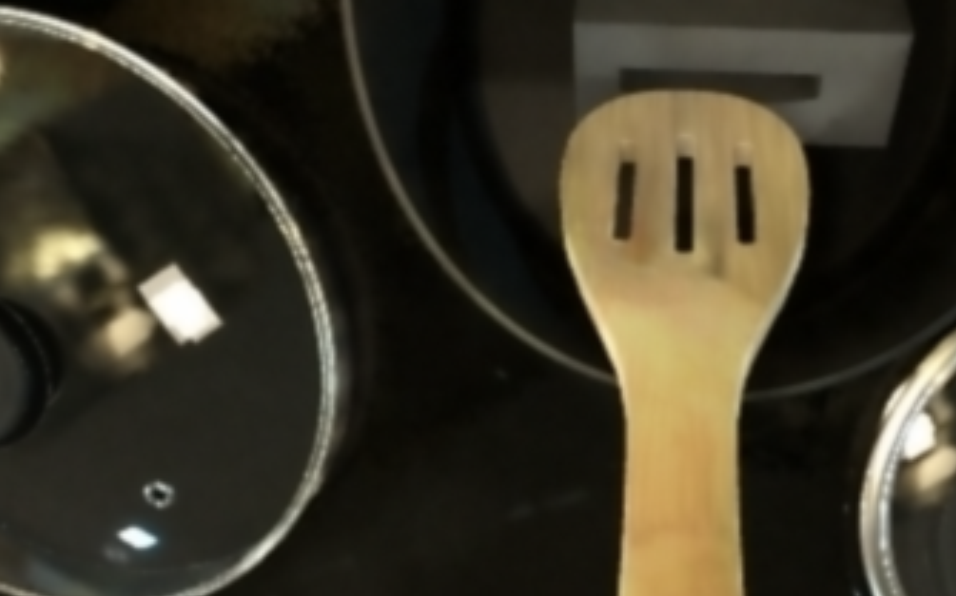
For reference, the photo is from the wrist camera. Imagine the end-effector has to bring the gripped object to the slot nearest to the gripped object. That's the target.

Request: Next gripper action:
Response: Shift the gripped object 8.8 mm right and 4.1 mm away from the camera. Then push it straight in.
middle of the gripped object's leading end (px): [686, 99]
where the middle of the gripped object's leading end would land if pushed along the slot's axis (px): [686, 74]
